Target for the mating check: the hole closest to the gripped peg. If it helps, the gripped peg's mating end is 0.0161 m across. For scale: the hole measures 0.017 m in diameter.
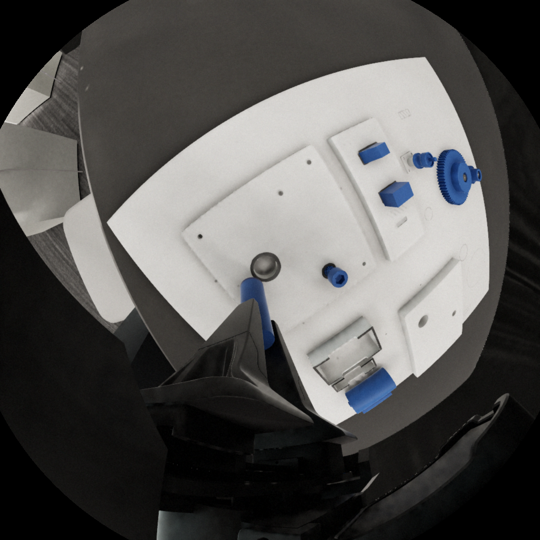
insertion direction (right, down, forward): [-0.14, -0.31, 0.94]
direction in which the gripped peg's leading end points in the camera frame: [-0.14, -0.46, 0.87]

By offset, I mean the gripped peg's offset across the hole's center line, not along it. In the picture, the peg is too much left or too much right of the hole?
Too much left
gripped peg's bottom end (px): (251, 287)
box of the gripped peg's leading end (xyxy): [239, 276, 263, 296]
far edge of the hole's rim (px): (268, 278)
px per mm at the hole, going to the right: 1.4
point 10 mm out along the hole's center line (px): (267, 272)
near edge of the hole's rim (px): (262, 256)

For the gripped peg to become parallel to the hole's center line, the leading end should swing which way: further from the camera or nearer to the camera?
further

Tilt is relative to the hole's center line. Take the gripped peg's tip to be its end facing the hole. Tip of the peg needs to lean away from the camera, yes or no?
Yes
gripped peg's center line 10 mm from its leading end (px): (252, 295)
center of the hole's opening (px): (265, 267)
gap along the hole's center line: 8.4 mm

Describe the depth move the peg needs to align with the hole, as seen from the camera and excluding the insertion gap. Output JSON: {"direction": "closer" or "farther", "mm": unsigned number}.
{"direction": "closer", "mm": 7.9}

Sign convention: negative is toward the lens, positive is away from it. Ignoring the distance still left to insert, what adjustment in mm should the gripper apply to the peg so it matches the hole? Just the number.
-7.9
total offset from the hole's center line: 15.2 mm
